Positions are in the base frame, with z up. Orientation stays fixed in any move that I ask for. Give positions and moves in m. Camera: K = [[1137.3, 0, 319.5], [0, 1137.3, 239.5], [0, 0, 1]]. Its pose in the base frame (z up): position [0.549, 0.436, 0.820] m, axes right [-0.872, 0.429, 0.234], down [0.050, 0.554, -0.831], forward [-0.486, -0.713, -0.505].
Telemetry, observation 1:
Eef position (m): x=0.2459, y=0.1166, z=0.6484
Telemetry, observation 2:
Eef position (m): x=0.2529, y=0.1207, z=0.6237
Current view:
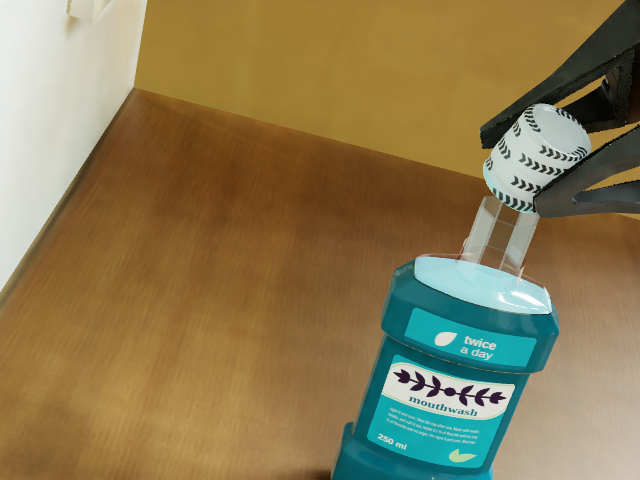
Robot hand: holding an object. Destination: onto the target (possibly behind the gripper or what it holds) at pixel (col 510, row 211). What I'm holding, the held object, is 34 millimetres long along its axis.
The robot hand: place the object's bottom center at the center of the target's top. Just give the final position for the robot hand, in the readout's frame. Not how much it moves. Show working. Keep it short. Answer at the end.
Now at x=0.2529, y=0.1207, z=0.6237
Move by x=0.0012, y=0.0037, z=-0.0105
x: 0.2529 + 0.0012 = 0.2541
y: 0.1207 + 0.0037 = 0.1244
z: 0.6237 - 0.0105 = 0.6132
Answer: x=0.2541, y=0.1244, z=0.6132
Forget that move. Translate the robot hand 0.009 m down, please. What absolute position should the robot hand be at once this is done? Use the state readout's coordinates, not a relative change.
x=0.2529, y=0.1207, z=0.6147
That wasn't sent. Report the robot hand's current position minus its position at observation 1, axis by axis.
x=0.0070, y=0.0041, z=-0.0247
